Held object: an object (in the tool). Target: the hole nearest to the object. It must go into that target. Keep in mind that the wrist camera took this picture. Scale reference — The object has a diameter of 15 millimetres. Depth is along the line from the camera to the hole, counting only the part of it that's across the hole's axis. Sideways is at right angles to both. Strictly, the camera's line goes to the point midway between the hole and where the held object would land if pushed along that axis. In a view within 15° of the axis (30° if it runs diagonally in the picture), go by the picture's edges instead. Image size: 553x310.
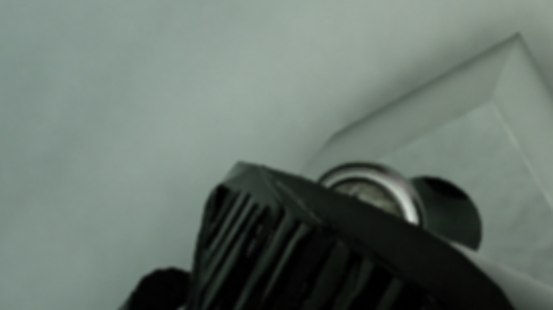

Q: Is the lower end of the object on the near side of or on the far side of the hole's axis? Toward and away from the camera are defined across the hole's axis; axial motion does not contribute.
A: Near side
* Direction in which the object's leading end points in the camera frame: [0.32, -0.20, 0.93]
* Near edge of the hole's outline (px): (451, 183)
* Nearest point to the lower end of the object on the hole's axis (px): (397, 295)
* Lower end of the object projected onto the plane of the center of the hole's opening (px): (403, 160)
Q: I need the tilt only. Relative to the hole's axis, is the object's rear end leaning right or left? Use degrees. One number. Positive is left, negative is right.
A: 6
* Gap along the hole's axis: 21 mm
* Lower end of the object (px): (367, 218)
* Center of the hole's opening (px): (428, 226)
